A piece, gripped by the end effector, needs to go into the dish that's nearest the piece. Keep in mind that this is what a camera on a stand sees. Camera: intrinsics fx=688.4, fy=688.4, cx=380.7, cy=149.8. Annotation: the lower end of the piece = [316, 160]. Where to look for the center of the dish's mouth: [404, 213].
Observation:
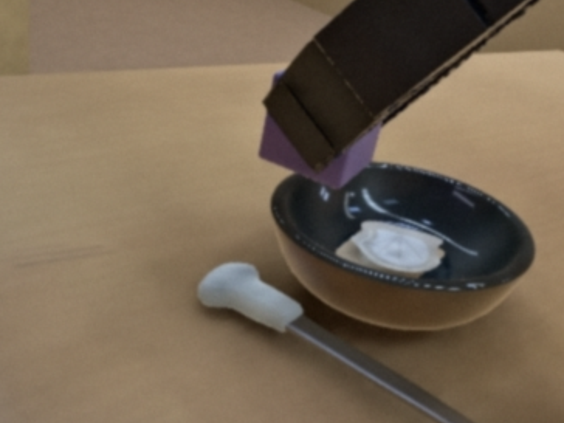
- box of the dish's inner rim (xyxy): [286, 164, 520, 279]
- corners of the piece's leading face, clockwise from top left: [256, 157], [297, 133], [372, 162], [338, 191]
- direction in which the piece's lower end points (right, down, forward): [-0.24, 0.89, 0.39]
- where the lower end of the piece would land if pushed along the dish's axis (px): [308, 214]

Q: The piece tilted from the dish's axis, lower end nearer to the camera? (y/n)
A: no

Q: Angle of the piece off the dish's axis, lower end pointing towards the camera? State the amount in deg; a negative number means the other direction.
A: -1.9

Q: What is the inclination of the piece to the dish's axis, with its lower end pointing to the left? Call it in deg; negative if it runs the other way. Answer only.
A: 3.9

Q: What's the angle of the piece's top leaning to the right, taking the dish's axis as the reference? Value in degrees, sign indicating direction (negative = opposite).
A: 3.9

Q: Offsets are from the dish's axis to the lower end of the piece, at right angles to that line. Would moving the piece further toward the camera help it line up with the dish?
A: No
